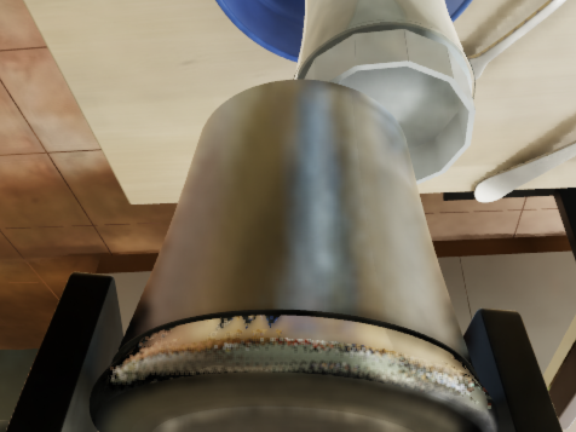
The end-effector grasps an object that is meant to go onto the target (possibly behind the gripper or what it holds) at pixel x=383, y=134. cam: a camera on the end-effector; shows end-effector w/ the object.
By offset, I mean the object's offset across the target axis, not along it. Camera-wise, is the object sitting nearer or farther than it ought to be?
nearer
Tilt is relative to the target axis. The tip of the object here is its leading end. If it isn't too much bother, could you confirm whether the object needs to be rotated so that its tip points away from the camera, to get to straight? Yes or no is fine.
Yes
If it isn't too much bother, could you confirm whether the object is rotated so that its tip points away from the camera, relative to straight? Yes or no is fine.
No
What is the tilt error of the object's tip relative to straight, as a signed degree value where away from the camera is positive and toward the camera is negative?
-1.5°
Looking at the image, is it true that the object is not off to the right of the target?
Yes
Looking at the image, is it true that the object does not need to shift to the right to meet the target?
No
